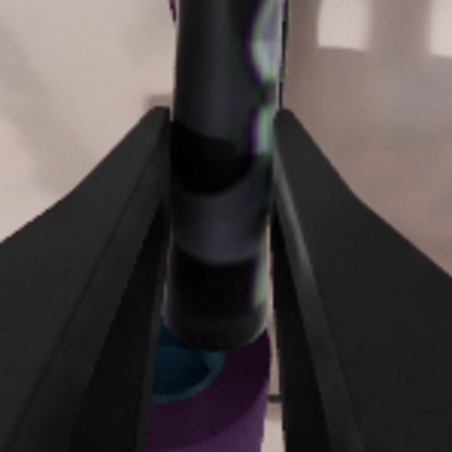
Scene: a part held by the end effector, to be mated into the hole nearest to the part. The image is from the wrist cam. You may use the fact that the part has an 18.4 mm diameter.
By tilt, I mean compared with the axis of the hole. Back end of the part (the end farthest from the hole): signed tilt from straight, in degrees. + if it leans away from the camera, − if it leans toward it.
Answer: 7°
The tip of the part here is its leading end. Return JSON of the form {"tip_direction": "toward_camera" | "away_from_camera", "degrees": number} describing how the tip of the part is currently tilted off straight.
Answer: {"tip_direction": "toward_camera", "degrees": 7}
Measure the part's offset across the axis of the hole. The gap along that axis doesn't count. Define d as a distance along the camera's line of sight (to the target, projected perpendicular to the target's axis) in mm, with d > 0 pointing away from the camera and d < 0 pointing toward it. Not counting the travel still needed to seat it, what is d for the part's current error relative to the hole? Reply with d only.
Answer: -1
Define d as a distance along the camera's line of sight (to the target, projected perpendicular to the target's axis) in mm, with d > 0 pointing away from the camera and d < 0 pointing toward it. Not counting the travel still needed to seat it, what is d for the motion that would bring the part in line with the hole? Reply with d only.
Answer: 1
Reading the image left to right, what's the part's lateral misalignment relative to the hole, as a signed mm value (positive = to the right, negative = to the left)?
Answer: +9 mm
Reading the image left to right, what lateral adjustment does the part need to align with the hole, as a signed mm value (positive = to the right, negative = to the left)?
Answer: -9 mm
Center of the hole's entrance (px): (165, 344)
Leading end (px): (215, 317)
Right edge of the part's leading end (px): (268, 317)
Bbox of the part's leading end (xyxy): [163, 281, 268, 358]
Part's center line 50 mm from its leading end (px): (227, 52)
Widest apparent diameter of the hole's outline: 109 px
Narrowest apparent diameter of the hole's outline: 93 px
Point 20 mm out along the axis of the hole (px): (166, 263)
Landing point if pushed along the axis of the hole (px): (213, 350)
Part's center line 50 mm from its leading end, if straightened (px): (229, 71)
